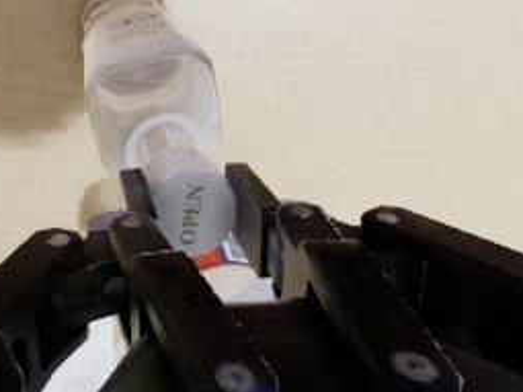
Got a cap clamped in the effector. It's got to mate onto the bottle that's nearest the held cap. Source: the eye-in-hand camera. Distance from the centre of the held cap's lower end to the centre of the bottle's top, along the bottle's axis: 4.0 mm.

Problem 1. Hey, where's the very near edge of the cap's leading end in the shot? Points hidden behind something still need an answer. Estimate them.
(165, 150)

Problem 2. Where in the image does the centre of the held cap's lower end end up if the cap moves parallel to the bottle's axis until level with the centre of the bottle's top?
(177, 184)

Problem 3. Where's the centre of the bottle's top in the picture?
(175, 178)

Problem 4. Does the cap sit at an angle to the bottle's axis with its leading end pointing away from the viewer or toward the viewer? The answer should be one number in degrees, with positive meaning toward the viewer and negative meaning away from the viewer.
-11

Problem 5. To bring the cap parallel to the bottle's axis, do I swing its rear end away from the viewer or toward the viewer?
Away

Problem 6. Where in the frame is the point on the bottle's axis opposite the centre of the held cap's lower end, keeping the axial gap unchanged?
(177, 184)

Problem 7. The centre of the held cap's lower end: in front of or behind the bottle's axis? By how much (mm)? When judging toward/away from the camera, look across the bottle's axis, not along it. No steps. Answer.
Behind, 2.7 mm

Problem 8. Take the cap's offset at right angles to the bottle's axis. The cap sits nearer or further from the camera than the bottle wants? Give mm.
Further, 2.7 mm.

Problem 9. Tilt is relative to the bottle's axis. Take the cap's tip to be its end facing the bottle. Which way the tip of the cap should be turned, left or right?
It should be turned to the right.

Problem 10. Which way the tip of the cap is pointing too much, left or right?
It points too much to the left.

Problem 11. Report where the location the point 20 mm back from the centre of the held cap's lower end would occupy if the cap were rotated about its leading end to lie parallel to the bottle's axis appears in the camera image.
(190, 224)

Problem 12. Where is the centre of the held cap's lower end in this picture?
(179, 190)

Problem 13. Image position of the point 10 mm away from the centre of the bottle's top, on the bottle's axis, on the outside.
(180, 193)

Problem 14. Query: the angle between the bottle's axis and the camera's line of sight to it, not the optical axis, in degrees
33°
